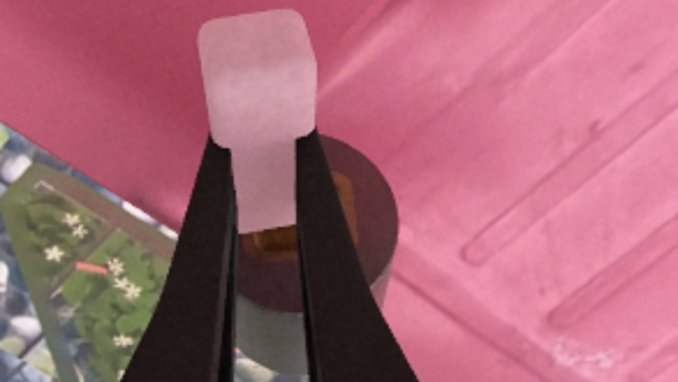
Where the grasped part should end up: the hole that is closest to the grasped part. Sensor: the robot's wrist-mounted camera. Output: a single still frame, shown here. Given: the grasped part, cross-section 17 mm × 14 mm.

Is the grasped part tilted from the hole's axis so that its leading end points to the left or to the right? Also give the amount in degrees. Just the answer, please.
0°
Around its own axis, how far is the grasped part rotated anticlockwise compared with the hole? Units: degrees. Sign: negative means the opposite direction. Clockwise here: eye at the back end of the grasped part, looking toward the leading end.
9
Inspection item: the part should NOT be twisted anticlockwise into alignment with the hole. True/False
True
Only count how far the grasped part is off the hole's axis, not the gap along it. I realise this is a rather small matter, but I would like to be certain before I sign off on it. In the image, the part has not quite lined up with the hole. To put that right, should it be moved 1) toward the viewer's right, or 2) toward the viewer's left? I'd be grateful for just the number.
1
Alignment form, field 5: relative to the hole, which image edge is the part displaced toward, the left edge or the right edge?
Left edge
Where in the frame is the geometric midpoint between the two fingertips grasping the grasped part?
(263, 133)
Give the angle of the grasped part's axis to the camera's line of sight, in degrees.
28°
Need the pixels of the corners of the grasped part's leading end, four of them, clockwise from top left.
(220, 180), (297, 166), (311, 224), (230, 239)
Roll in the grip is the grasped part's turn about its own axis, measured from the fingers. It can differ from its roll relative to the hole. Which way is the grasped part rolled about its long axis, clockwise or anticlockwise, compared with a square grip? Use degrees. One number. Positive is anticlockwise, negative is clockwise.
9
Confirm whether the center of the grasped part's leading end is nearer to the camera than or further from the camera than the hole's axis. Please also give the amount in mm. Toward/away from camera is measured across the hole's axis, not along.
Nearer, 0.6 mm
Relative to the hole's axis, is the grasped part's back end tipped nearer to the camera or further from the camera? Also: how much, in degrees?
0°
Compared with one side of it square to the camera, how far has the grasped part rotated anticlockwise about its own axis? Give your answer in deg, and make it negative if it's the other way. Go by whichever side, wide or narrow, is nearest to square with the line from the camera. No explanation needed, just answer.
7
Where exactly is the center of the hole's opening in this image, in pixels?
(298, 214)
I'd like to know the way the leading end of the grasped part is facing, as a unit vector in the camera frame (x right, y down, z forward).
[0.03, 0.67, 0.74]
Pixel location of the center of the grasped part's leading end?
(264, 201)
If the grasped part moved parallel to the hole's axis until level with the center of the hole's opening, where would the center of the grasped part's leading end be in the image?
(266, 217)
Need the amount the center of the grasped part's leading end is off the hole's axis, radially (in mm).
6.8 mm
